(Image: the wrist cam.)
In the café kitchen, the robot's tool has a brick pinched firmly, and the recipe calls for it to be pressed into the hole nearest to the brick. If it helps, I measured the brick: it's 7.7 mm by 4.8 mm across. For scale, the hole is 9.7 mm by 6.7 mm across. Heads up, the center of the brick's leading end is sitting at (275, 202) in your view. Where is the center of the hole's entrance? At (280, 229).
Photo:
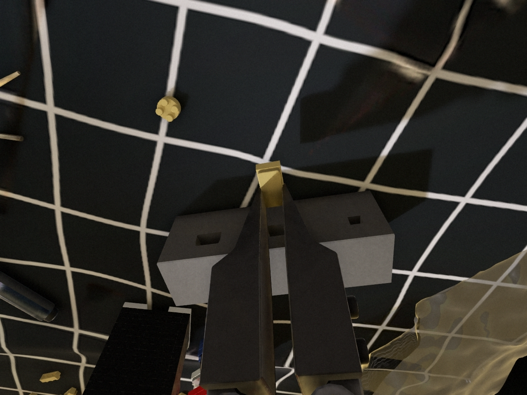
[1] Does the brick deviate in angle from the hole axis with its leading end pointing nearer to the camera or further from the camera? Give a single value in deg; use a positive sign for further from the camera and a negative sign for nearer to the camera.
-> +9.0
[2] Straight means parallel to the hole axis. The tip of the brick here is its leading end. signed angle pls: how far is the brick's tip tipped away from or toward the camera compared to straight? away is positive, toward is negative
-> +9.0°
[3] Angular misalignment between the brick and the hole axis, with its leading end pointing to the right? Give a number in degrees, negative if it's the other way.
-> +1.6
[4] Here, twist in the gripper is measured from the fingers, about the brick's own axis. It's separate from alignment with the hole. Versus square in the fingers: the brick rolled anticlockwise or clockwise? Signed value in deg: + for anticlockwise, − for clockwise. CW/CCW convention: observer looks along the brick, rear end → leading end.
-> +1.7
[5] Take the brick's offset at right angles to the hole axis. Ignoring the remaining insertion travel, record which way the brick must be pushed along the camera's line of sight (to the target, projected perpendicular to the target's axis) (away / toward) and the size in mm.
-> Away, 3.2 mm
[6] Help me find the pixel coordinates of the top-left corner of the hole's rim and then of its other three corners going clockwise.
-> (267, 225), (292, 222), (293, 233), (267, 236)
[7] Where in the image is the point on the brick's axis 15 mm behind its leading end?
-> (268, 167)
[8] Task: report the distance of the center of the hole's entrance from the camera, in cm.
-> 12.0 cm
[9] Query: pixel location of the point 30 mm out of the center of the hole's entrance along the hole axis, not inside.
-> (268, 157)
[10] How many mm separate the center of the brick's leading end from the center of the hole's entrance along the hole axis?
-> 14.3 mm
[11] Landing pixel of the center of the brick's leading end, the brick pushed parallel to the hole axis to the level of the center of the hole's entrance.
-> (280, 235)
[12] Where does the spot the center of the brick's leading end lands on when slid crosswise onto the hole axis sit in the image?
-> (275, 197)
